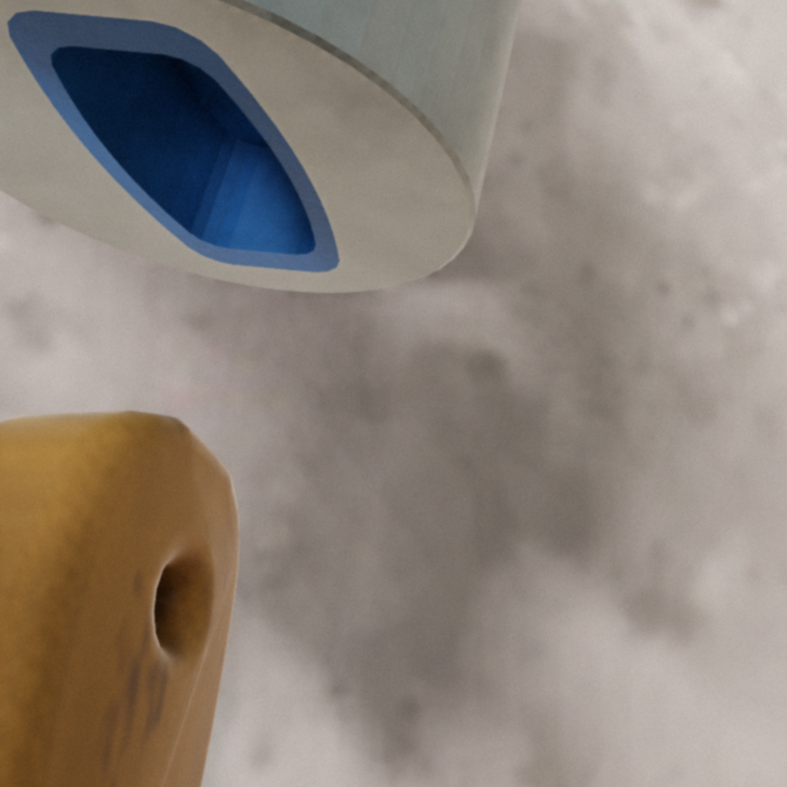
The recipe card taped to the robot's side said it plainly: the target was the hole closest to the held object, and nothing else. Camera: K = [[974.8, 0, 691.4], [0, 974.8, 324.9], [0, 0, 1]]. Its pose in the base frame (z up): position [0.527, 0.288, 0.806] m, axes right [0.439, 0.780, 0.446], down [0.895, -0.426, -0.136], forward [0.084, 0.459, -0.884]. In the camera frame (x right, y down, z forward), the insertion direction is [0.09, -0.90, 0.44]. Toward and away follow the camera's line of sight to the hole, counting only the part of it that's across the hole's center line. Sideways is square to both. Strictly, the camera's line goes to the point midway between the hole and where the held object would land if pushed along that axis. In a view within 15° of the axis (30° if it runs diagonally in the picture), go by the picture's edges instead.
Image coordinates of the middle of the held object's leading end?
(133, 440)

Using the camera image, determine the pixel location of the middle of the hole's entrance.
(200, 166)

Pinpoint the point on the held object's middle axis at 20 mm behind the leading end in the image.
(82, 642)

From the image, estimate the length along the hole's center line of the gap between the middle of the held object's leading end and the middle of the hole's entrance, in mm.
33.7 mm

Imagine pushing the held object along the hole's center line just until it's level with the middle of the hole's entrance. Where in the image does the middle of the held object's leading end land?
(230, 166)

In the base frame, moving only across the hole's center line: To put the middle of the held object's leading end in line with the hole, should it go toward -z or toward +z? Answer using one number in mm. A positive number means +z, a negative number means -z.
-2.2

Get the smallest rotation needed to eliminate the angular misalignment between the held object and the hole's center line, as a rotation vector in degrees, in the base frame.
[7, 6, -5]

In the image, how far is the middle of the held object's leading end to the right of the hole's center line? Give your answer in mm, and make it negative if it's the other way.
+2.9

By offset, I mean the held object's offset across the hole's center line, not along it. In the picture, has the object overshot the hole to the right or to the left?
It has overshot to the right.

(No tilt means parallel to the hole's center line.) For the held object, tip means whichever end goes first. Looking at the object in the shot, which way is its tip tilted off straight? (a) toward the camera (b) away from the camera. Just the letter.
b

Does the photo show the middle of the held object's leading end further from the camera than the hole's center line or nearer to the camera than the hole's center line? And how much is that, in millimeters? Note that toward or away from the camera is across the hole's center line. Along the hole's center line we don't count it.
nearer, 2.5 mm

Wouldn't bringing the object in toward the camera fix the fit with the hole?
No

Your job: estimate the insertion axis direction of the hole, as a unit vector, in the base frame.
[-0.73, 0.65, -0.23]

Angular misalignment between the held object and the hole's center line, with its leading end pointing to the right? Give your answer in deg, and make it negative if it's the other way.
-4
